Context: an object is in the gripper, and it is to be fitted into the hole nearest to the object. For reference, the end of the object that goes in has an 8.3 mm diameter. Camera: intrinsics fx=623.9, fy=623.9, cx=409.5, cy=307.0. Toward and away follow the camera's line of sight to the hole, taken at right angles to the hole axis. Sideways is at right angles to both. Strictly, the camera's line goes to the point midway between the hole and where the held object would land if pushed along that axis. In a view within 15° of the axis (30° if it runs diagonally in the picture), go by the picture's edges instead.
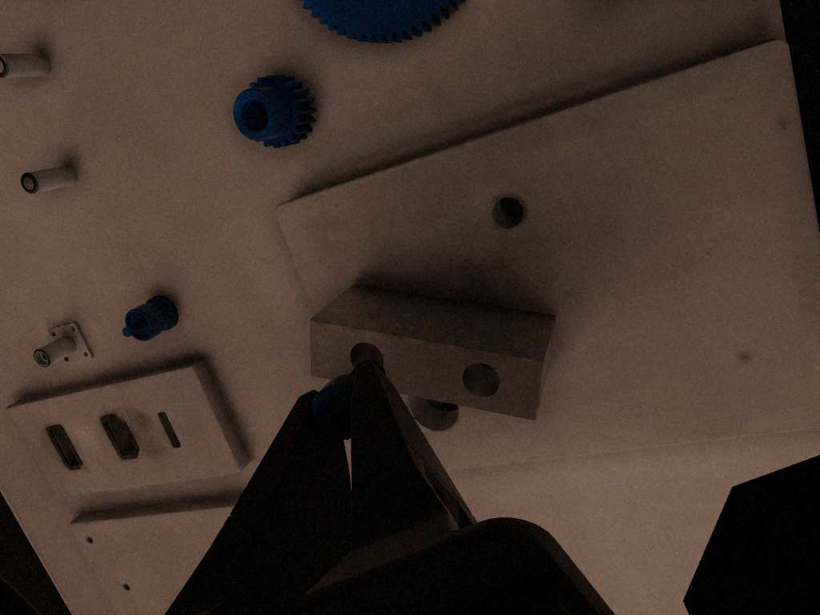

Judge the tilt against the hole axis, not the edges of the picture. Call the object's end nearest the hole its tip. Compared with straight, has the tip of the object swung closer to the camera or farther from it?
farther
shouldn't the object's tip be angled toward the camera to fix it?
yes
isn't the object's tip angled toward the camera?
no
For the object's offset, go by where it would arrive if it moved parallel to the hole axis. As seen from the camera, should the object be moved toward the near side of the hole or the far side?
far
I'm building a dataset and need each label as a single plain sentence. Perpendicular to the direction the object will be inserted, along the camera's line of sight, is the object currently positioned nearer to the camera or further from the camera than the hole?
It is positioned nearer to the camera.
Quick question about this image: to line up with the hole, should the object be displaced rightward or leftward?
It should be displaced leftward.
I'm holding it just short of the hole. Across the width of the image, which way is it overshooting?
To the right.
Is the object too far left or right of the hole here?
right
